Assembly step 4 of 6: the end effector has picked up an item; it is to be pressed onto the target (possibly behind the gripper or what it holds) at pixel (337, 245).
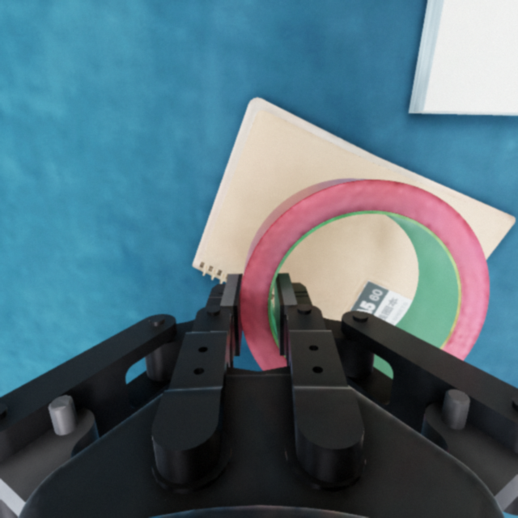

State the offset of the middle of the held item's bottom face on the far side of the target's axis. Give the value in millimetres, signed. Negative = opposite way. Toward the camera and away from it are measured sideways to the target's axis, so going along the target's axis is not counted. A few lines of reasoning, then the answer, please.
Leading end at (343, 280), target at (337, 245)
Gap along the axis ≈ 99.6 mm
Pushed straight on, it lands at (335, 227)
Its miss has a component of 17.8 px to the near side
Scale that way ≈ 1.19 px/mm
Offset = 17.8 / 1.19 = 15.0 mm
Final answer: -15.0
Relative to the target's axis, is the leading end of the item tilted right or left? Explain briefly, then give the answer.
Leading end at (343, 280)
30 mm back along its center line: (359, 302)
If it were straight, that would be at (347, 309)
The difference has a component of 13.1 px right
At about 2.37 px/mm, that's 13.1 / 2.37 = 5.5 mm
Its tail end leans asin(5.5 / 30) = 11° that way, so its leading end points left
Final answer: Left
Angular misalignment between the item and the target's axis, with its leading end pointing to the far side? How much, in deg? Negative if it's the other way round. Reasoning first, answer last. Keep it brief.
Leading end at (343, 280)
30 mm back along its center line: (359, 302)
If it were straight, that would be at (347, 309)
The difference has a component of 5.2 px to the near side
At about 2.02 px/mm, that's 5.2 / 2.02 = 2.6 mm
Its tail end leans asin(2.6 / 30) = 5° that way, so its leading end points to the far side
Final answer: 5
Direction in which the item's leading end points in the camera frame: [0.00, -0.25, 0.97]
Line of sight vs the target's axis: 19°
